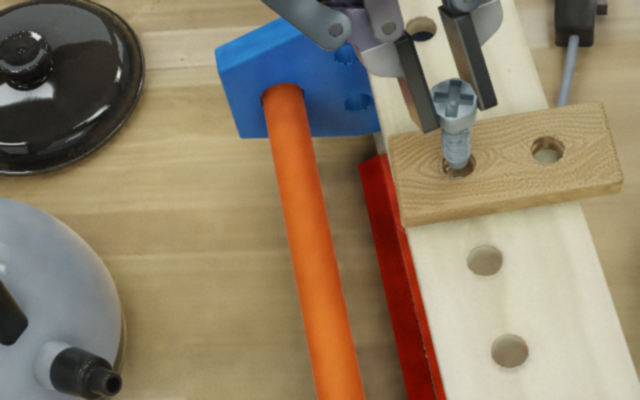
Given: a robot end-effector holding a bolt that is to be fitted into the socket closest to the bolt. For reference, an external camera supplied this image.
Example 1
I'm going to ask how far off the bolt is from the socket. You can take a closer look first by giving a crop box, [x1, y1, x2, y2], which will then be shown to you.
[400, 100, 500, 200]
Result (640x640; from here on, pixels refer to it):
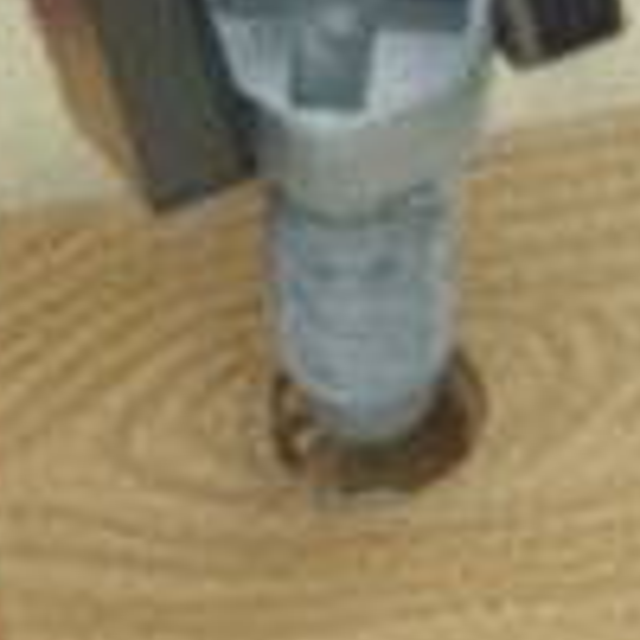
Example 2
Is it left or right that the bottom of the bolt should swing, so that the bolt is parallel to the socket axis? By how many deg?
0 deg
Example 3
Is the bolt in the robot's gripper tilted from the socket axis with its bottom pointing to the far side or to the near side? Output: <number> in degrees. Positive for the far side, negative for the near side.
7
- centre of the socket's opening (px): [373, 407]
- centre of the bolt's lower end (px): [368, 387]
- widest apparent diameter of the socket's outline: 211 px
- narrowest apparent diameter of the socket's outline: 173 px
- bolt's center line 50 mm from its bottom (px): [342, 9]
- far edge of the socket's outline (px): [366, 319]
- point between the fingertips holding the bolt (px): [344, 73]
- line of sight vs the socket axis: 33 deg
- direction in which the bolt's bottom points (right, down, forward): [0.12, 0.41, 0.90]
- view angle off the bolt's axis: 26 deg
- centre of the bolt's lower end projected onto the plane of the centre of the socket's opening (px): [370, 406]
